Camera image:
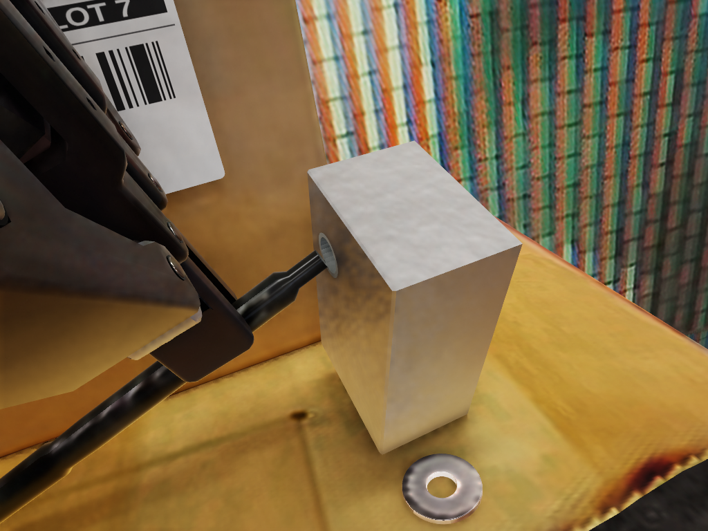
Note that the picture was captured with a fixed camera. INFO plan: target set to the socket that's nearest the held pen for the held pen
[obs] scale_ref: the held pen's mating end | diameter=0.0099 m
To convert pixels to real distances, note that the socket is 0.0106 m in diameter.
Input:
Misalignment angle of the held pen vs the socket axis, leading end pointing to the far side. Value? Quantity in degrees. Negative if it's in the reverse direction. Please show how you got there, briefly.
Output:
If it were straight, the held pen would be seen about 76° from end-on
It's seen about 94° from end-on
Its back end leans 94 - 76 = 18° to the far side, so its leading end points to the near side
Final answer: -18

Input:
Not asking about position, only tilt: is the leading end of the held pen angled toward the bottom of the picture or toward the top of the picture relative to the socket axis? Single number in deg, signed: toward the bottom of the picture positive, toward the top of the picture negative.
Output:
-19

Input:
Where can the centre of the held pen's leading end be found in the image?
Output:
(321, 258)

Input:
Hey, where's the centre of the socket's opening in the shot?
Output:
(328, 255)

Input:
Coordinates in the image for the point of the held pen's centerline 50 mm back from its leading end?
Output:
(180, 364)

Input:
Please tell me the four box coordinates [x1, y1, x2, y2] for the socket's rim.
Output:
[320, 237, 335, 273]

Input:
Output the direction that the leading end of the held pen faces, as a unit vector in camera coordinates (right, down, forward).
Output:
[0.80, -0.60, -0.04]

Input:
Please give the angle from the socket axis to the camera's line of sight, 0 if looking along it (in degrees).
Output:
75°

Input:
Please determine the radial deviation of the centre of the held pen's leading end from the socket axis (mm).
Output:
0.3 mm
